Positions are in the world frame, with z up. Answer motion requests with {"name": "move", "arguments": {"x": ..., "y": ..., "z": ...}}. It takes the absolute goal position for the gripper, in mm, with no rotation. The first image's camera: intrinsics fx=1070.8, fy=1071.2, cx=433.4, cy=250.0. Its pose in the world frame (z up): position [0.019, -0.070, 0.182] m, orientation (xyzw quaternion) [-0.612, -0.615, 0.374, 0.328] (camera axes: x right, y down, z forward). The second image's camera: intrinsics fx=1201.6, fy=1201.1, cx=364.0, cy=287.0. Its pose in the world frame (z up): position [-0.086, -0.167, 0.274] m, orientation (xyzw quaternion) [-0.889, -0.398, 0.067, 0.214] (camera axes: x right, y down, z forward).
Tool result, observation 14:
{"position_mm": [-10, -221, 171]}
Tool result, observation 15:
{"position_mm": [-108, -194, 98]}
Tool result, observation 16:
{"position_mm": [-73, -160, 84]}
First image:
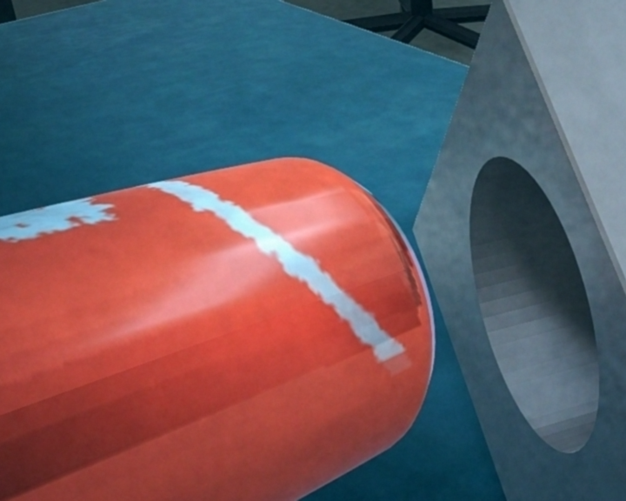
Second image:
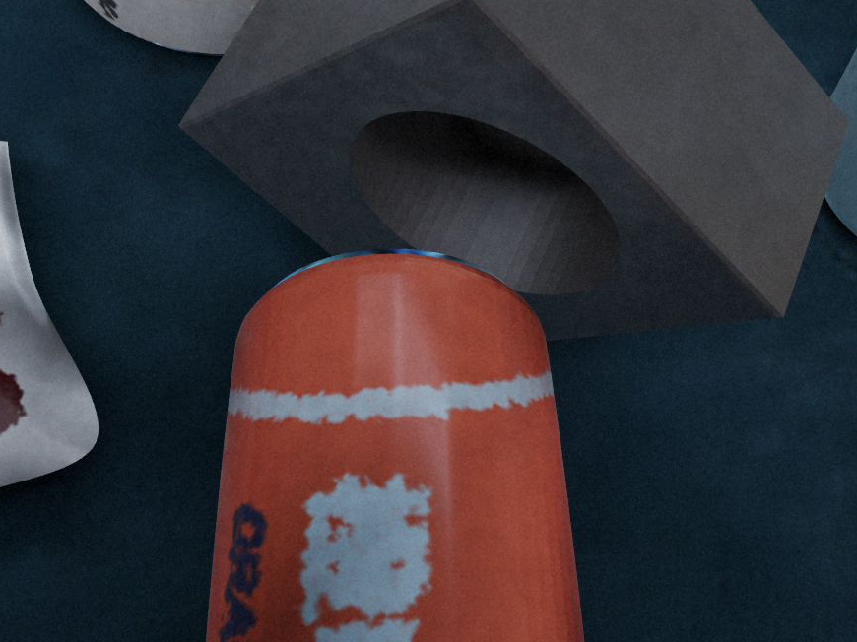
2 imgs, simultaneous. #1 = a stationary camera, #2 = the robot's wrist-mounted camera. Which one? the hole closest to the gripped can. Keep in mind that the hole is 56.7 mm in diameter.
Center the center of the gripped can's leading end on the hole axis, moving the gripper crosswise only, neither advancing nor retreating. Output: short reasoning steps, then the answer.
Now at [-73, -160, 84]
Move by [4, 2, -8]
x: -73 + 4 = -69
y: -160 + 2 = -158
z: 84 - 8 = 76
So: {"name": "move", "arguments": {"x": -69, "y": -158, "z": 76}}
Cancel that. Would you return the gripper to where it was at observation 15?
{"name": "move", "arguments": {"x": -108, "y": -194, "z": 98}}
